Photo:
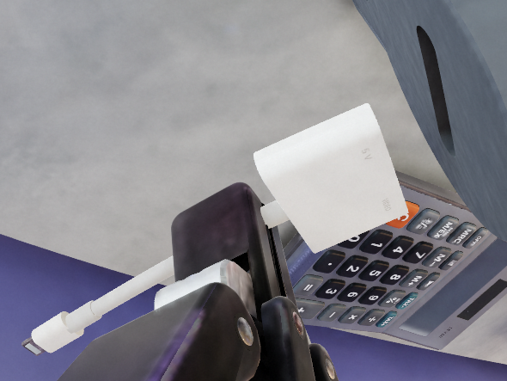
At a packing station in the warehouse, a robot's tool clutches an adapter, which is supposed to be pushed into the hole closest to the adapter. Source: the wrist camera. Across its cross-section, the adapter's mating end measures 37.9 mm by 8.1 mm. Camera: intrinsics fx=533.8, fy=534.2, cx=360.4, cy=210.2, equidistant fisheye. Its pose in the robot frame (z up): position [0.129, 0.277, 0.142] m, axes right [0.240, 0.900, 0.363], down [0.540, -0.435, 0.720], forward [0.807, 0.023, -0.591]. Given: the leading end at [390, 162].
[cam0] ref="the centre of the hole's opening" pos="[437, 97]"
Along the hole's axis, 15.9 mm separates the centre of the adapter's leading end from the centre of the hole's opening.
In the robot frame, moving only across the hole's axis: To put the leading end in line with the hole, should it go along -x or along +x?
-x
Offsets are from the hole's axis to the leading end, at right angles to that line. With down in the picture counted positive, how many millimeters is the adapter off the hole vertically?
9.0 mm
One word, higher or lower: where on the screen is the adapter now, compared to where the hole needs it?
lower
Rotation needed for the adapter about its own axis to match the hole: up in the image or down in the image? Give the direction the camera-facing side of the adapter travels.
Up
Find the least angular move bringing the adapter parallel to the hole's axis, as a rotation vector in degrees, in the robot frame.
[-4, 0, -1]
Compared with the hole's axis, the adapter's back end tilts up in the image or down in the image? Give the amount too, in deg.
Up, 2°
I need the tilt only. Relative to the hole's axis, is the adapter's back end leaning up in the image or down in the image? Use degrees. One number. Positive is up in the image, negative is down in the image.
+2
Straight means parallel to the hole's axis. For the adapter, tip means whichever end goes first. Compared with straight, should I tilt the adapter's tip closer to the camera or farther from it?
Farther from the camera.
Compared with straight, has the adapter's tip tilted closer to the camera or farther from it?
Closer to the camera.
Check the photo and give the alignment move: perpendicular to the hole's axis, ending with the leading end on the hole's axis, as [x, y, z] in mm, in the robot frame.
[-8.4, 0.0, -4.5]
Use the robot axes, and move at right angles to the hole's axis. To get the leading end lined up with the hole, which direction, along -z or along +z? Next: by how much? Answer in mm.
-z, 4.5 mm
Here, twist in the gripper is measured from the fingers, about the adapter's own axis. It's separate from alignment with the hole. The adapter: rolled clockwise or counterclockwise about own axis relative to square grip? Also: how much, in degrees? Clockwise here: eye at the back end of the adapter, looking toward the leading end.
Clockwise, 4°
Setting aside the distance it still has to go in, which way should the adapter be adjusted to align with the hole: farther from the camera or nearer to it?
Nearer
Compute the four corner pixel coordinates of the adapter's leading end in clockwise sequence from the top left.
[365, 96], [378, 121], [410, 217], [399, 194]
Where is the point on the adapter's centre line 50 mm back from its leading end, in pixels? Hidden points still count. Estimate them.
[196, 248]
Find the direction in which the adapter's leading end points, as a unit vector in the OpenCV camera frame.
[0.92, -0.40, -0.03]
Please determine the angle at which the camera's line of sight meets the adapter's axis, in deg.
87°
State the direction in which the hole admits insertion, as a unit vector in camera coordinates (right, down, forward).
[0.90, -0.43, 0.02]
